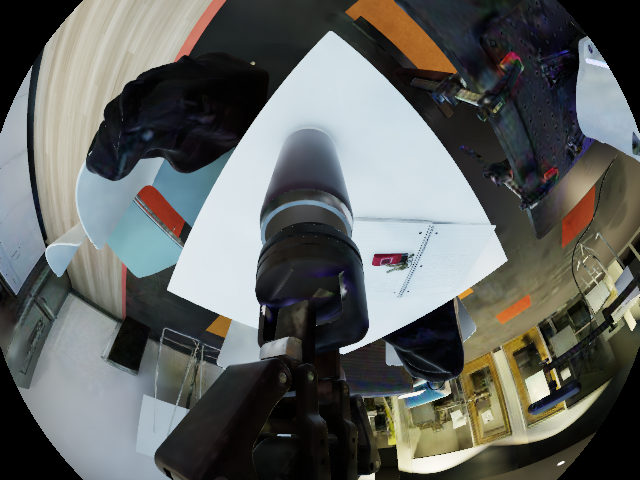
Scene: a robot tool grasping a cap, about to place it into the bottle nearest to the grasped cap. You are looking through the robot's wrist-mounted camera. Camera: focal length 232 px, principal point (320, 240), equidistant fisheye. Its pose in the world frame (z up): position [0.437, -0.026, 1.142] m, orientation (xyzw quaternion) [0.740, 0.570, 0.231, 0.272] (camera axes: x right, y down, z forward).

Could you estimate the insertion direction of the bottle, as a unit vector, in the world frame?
[0.00, 0.00, -1.00]

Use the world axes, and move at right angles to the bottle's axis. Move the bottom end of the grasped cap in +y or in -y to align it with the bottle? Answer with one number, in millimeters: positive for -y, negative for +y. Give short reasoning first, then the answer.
Move right ≈ -3.4 mm, along [0.28, 0.96, 0.00]
Move away from the camera ≈ -0.4 mm, along [0.96, -0.28, 0.00]
y: -3.4 × 0.96 + -0.4 × -0.28 = -3.2 mm
Final answer: 3.2

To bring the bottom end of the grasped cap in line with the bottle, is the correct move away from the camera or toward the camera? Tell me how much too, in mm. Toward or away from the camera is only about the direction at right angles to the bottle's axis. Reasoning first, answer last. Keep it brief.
Leading end at (310, 259), bottle at (306, 239)
Gap along the axis ≈ 22.6 mm
Pushed straight in, it lands at (310, 239)
Its miss has a component of 0.3 px away from the camera
Scale that way ≈ 0.89 px/mm
Offset = 0.3 / 0.89 = 0.3 mm
Final answer: 0.3 mm toward

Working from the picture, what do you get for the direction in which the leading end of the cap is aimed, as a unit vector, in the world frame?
[0.05, -0.01, -1.00]

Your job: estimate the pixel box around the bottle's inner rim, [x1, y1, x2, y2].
[264, 204, 347, 266]

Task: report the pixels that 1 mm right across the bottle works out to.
1.2

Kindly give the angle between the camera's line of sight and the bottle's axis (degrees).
42

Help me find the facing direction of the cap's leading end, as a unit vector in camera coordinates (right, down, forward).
[-0.03, -0.62, 0.78]

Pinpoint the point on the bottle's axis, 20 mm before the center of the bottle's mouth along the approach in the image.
(305, 256)

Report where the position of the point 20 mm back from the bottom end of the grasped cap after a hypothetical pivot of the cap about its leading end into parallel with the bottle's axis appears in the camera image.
(310, 279)
